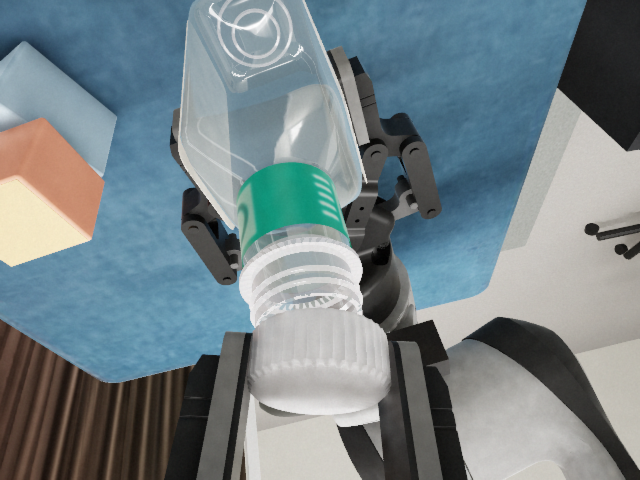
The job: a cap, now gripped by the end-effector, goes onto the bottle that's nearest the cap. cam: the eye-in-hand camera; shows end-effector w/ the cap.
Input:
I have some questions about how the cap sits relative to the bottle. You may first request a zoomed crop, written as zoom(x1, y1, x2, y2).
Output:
zoom(200, 230, 450, 480)
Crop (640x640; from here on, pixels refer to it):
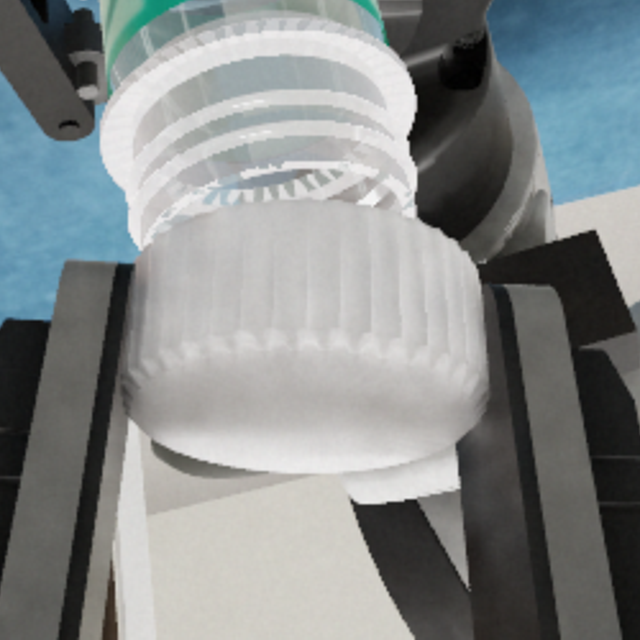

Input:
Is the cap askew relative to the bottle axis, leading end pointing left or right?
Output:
Right

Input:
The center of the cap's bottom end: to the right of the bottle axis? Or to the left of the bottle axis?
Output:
Right

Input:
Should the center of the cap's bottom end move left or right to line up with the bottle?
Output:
Left

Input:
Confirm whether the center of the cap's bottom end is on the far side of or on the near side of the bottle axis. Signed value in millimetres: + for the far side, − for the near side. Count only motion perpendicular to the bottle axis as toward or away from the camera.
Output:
0.4
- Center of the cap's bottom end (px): (304, 286)
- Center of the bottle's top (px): (281, 239)
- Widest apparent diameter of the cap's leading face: 348 px
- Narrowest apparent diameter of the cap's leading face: 160 px
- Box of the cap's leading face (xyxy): [130, 195, 478, 356]
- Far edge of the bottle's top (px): (293, 299)
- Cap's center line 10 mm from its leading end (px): (303, 378)
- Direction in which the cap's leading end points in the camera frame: [0.01, -0.76, 0.65]
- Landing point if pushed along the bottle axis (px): (295, 238)
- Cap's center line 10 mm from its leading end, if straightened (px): (323, 377)
